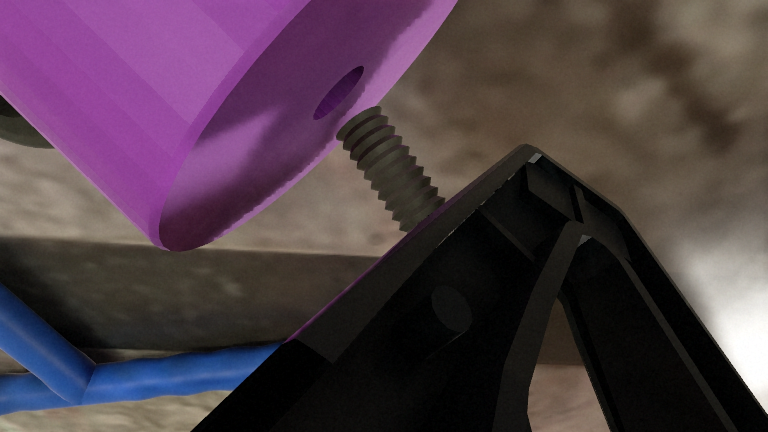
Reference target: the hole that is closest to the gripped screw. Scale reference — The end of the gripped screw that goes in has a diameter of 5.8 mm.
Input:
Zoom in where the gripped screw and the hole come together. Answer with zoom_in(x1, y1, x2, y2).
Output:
zoom_in(230, 10, 440, 220)
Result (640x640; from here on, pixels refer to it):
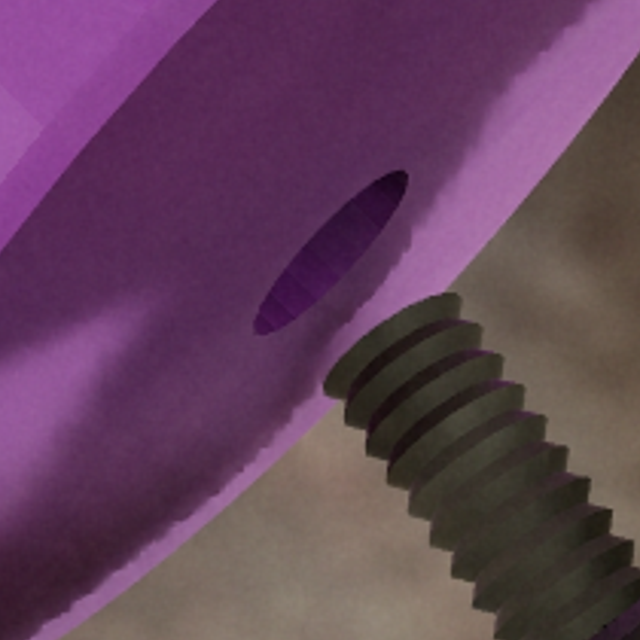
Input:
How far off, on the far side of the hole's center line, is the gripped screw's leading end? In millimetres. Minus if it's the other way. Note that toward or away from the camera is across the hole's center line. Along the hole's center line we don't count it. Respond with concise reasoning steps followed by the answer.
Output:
Leading end at (380, 328), hole at (331, 254)
Gap along the axis ≈ 1.5 mm
Pushed straight in, it lands at (350, 298)
Its miss has a component of 43.7 px to the far side
Scale that way ≈ 6.51 px/mm
Offset = 43.7 / 6.51 = 6.7 mm
Answer: +6.7
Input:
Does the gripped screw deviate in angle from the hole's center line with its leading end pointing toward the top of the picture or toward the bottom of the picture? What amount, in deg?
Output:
up, 10 deg
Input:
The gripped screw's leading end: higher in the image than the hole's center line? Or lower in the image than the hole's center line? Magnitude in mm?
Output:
lower, 0.6 mm
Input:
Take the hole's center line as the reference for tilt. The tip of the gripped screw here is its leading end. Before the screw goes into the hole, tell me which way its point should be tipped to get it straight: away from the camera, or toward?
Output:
Toward
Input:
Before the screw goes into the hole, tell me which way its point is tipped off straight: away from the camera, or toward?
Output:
Away
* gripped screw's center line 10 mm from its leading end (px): (544, 562)
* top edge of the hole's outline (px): (408, 172)
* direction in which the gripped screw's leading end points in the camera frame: [-0.56, -0.82, 0.13]
